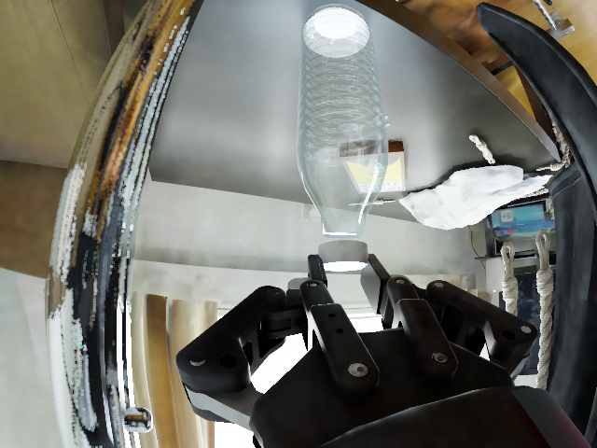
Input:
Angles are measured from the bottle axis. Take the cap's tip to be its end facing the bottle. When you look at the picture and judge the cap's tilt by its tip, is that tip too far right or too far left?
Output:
The tip is too far left.

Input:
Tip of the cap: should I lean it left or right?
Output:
Right.

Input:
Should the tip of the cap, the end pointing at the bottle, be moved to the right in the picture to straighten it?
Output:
Yes

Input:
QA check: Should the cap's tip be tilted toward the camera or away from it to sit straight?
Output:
The tip should be tilted 7° toward the camera.

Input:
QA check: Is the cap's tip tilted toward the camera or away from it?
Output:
The tip is tilted 7° away from the camera.
